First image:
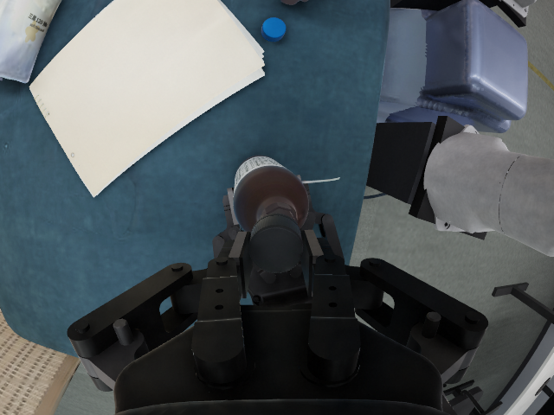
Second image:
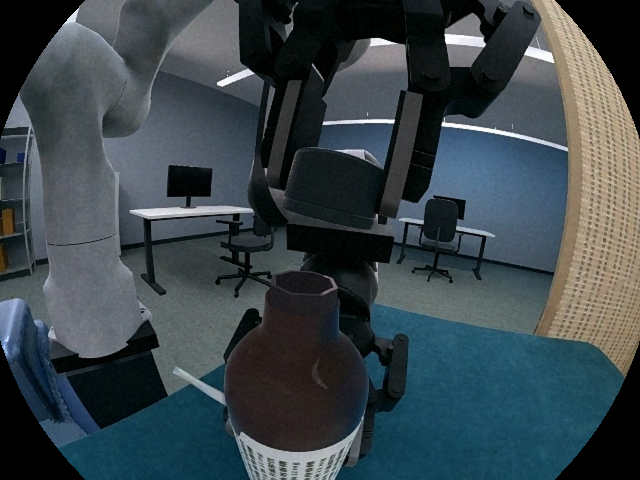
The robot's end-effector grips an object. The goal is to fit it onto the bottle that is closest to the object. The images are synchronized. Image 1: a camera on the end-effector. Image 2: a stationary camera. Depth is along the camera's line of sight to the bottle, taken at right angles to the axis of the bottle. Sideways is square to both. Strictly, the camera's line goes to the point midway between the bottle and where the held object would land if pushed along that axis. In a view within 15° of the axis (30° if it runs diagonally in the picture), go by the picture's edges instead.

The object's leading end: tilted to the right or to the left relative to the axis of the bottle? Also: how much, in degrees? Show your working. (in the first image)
Leading end at (276, 236)
10 mm back along its center line: (276, 243)
If it were straight, that would be at (278, 242)
The difference has a component of 2.8 px to the left
At about 1.78 px/mm, that's 2.8 / 1.78 = 1.6 mm
Its back end leans asin(1.6 / 10) = 9° that way, so its leading end points to the right
Answer: 9° right
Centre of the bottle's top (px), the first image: (280, 223)
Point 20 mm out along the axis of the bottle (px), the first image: (285, 234)
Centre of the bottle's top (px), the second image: (303, 281)
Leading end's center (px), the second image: (326, 217)
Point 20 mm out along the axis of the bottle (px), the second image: (307, 224)
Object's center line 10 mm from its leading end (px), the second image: (334, 187)
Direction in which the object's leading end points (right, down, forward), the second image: [-0.24, 0.95, 0.18]
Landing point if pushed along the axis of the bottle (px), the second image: (320, 285)
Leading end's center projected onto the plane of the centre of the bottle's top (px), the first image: (271, 224)
